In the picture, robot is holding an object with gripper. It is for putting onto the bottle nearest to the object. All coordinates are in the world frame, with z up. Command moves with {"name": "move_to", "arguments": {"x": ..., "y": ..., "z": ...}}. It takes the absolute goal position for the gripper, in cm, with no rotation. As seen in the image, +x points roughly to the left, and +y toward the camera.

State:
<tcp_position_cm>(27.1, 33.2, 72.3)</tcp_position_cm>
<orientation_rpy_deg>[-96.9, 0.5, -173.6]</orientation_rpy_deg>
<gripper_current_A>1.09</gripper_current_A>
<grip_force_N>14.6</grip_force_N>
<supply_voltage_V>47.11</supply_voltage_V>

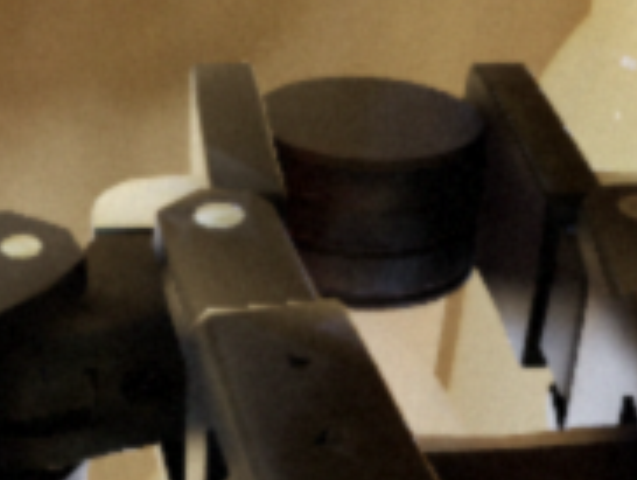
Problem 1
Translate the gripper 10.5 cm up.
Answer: {"name": "move_to", "arguments": {"x": 27.1, "y": 33.2, "z": 82.8}}
